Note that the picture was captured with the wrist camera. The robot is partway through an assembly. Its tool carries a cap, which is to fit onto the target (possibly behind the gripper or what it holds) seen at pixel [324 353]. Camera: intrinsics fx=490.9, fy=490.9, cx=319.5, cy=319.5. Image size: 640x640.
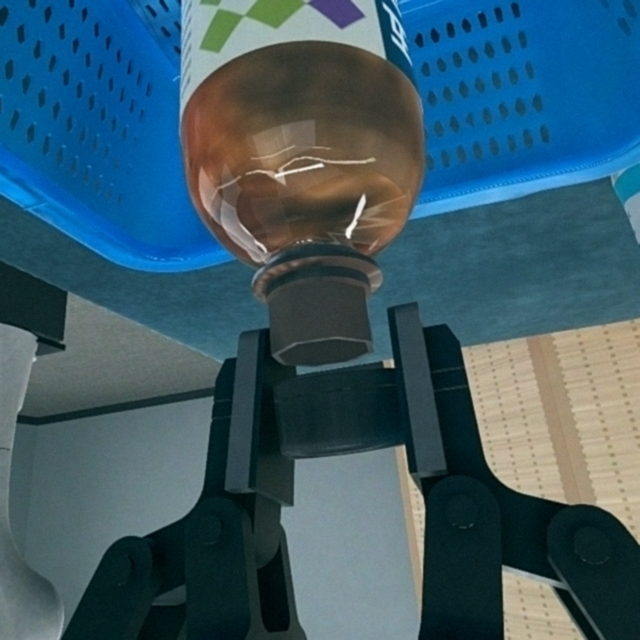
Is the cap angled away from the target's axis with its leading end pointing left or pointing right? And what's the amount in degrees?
left, 1°
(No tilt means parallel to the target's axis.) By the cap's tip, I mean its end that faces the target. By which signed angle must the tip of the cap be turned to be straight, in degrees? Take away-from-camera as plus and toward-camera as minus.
+7°
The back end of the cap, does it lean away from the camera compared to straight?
Yes
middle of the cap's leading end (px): (337, 378)
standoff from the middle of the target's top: 0.62 cm
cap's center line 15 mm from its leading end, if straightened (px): (345, 445)
